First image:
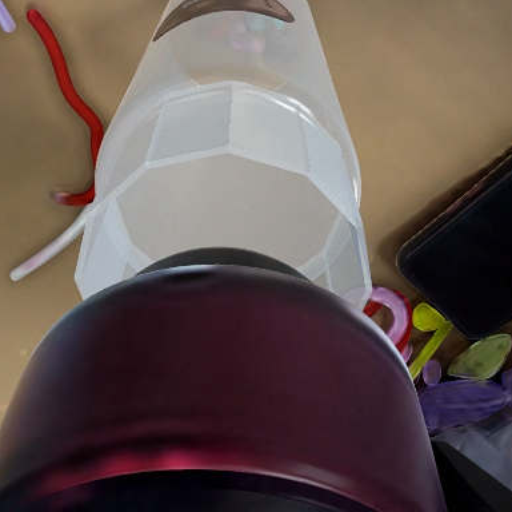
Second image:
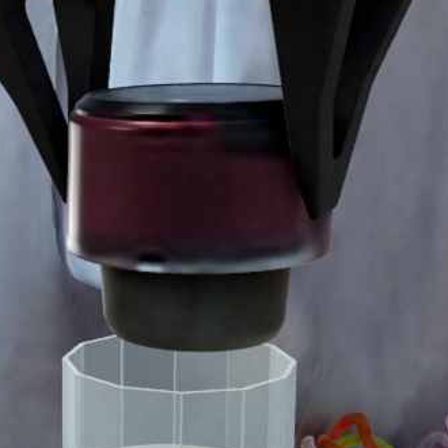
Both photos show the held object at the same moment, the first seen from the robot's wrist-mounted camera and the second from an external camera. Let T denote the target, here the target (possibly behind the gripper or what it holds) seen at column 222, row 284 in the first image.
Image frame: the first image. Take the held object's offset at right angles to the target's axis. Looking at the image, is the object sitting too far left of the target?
No

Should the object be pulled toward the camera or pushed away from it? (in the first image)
pulled

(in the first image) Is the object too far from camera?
Yes

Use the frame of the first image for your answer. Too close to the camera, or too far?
Too far.
